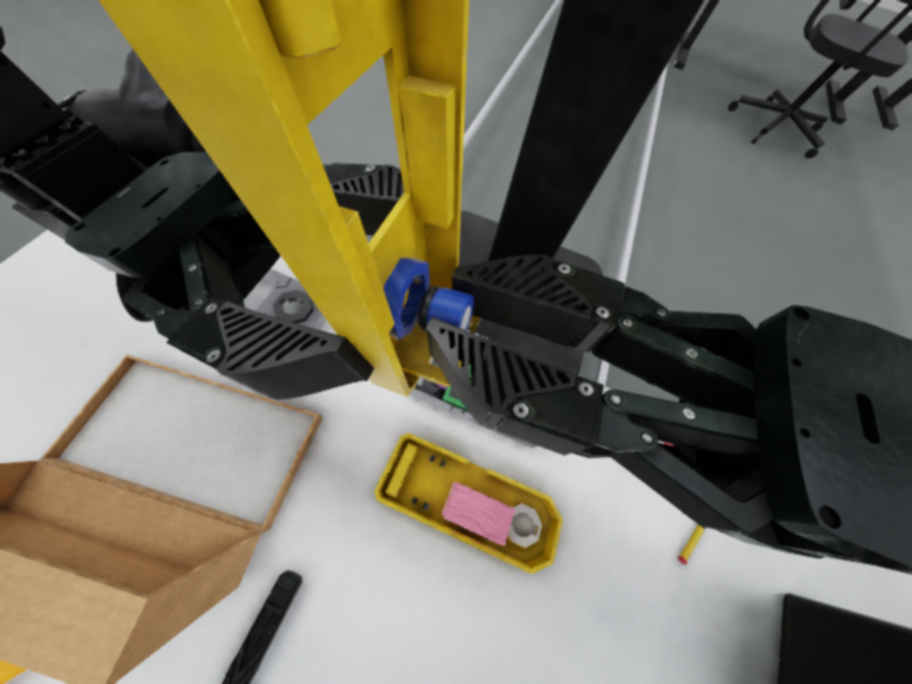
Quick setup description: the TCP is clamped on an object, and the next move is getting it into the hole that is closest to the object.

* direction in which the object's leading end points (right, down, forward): [-0.93, -0.30, 0.22]
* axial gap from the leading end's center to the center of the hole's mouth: 6.8 mm

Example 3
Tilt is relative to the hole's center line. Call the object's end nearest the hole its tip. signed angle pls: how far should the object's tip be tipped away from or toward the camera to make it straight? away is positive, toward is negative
-4°

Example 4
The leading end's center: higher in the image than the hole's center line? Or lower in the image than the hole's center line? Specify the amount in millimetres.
0.7 mm lower
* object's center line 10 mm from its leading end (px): [446, 313]

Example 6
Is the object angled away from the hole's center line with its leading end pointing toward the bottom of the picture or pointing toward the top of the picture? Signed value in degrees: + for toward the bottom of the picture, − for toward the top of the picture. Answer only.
2
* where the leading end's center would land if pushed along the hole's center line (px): [413, 302]
